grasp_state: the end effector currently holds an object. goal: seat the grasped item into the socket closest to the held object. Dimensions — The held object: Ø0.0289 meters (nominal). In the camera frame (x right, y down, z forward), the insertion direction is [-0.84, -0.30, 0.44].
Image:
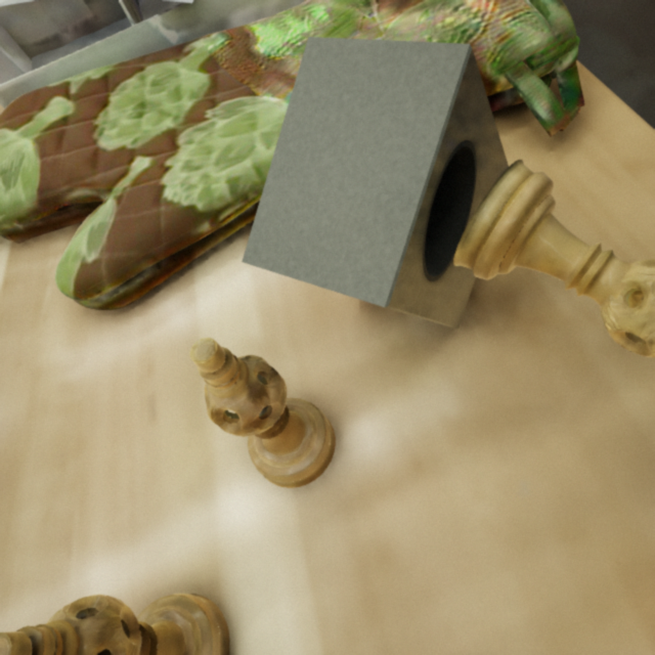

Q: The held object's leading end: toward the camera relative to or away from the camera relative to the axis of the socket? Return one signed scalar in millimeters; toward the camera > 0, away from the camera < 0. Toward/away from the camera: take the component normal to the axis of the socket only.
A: -1.2
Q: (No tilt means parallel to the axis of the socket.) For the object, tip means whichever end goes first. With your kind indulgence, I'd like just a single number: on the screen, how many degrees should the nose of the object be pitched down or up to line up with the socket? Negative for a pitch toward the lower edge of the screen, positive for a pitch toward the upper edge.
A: -17°
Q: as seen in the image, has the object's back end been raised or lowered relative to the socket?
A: it's been lowered.
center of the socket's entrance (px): (451, 214)
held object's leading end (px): (487, 215)
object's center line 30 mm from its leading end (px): (602, 278)
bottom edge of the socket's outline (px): (434, 276)
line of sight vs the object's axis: 79°
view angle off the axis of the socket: 74°
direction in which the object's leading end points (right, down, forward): [-0.76, -0.56, 0.34]
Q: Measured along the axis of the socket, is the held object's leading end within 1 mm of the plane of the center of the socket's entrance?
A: no
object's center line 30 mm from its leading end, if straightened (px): (622, 242)
